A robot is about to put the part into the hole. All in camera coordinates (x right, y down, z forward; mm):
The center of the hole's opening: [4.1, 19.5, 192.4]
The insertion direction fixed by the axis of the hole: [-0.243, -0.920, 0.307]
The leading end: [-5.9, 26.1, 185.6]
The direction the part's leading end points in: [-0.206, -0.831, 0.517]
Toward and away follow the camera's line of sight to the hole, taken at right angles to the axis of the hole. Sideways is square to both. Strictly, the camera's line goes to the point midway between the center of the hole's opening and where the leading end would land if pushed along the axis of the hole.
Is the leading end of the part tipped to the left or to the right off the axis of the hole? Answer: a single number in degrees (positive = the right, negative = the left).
1

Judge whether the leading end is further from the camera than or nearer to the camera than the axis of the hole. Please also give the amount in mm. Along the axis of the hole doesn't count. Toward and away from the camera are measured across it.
Nearer, 4.8 mm

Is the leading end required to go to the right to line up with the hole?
Yes

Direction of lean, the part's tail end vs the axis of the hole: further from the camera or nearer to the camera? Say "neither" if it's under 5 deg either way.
Nearer
